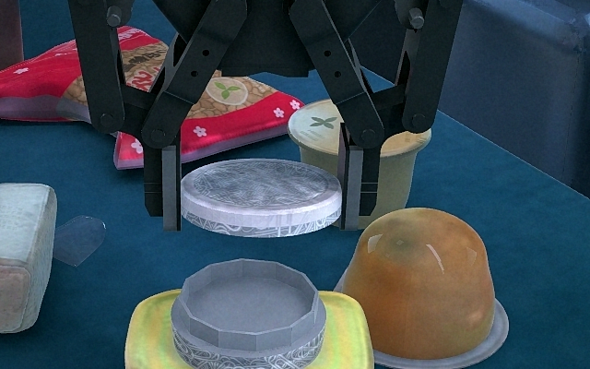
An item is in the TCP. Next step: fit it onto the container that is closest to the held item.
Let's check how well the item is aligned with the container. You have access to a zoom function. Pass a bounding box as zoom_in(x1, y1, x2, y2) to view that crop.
zoom_in(70, 39, 400, 369)
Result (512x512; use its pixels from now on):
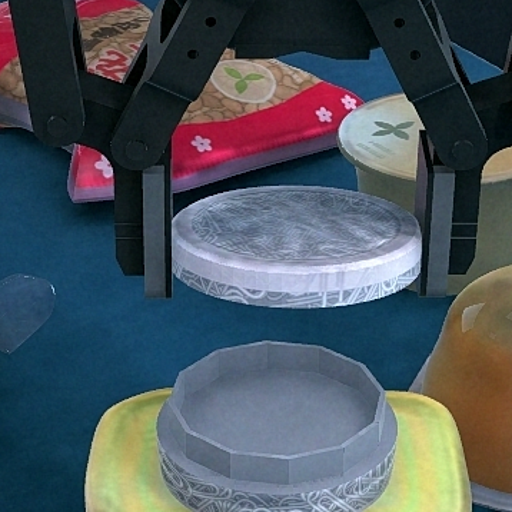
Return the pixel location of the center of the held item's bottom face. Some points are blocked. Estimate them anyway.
(295, 261)
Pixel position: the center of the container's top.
(277, 396)
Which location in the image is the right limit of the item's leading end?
(421, 263)
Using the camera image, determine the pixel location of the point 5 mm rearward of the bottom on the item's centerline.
(296, 242)
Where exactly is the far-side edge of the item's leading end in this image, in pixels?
(296, 219)
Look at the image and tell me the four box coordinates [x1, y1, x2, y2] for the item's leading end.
[170, 219, 421, 308]
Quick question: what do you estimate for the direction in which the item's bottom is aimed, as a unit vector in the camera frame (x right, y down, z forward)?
[-0.02, 0.94, 0.33]
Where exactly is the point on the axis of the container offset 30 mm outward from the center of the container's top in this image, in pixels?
(279, 295)
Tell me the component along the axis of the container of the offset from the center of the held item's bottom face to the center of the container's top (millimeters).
39.5
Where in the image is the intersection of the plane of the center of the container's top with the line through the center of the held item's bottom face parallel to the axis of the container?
(293, 396)
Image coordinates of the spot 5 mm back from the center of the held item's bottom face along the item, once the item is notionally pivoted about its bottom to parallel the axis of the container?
(296, 243)
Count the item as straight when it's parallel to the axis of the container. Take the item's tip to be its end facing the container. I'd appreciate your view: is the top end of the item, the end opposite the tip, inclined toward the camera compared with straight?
No
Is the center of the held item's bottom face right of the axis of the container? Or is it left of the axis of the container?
Right
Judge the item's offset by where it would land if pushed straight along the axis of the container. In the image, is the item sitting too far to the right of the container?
Yes
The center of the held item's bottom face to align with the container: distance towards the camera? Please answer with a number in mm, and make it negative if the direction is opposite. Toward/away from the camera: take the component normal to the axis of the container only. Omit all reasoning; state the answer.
0.5
